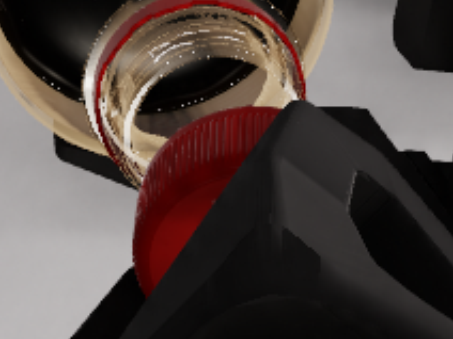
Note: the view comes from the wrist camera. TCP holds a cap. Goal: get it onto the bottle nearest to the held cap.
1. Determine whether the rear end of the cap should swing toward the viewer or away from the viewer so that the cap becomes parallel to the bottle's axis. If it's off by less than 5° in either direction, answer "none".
none

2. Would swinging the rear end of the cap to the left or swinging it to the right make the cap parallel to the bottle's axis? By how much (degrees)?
12° right

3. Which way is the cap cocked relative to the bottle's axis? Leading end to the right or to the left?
right

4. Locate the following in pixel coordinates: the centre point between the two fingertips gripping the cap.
x=249, y=215

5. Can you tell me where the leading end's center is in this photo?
x=256, y=205

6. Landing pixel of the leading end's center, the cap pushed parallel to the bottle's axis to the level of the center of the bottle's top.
x=242, y=171

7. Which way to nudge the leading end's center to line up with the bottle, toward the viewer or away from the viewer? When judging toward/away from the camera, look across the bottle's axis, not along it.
toward

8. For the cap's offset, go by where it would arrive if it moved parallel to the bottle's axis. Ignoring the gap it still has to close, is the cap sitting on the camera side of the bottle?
No

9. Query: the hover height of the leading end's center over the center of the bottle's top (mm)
10

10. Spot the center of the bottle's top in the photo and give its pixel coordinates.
x=214, y=134

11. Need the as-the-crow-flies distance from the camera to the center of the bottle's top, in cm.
16.2 cm

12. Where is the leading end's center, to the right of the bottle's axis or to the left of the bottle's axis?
right

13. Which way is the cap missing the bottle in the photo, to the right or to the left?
It's missing it to the right.
